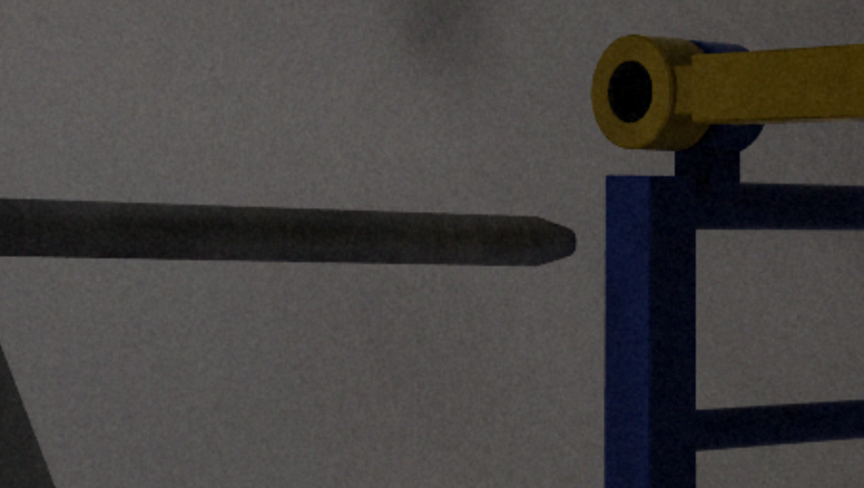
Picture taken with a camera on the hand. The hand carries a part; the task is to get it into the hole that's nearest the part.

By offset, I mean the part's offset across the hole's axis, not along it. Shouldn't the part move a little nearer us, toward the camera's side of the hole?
Yes
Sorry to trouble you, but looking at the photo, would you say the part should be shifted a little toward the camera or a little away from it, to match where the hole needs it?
toward
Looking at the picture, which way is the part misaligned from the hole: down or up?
Down
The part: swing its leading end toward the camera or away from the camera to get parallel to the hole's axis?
away
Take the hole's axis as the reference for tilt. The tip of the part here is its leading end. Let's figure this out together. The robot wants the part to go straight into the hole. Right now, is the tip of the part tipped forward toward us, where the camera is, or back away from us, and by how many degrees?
Forward toward us, 5 degrees.
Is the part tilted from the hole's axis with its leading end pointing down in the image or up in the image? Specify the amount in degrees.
down, 1 deg
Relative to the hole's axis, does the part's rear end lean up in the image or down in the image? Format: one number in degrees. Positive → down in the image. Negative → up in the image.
-1
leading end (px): (567, 242)
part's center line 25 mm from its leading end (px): (395, 237)
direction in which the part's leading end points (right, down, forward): [0.86, 0.09, 0.50]
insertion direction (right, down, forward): [0.81, 0.08, 0.58]
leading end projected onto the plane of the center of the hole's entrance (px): (605, 242)
